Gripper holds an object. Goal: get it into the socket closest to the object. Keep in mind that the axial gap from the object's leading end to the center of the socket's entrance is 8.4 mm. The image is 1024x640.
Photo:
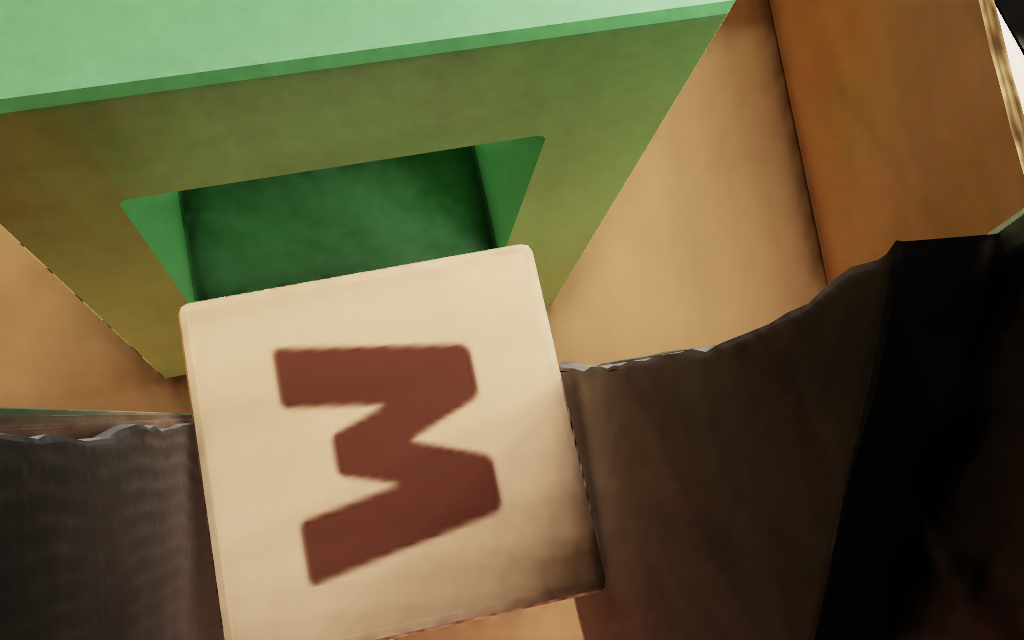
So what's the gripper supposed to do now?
Roll the object 3° clockwise, as seen from its back end. Then push it straight in.
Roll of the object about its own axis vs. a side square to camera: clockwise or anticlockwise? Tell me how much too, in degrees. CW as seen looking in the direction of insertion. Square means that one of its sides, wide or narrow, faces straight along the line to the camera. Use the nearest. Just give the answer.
1° anticlockwise
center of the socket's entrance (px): (347, 238)
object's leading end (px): (367, 316)
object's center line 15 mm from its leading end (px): (395, 466)
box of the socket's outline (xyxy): [116, 134, 547, 316]
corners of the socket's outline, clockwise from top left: (116, 200), (547, 134), (499, 263), (198, 316)
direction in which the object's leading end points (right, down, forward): [-0.21, -0.95, 0.23]
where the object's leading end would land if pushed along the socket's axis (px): (352, 237)
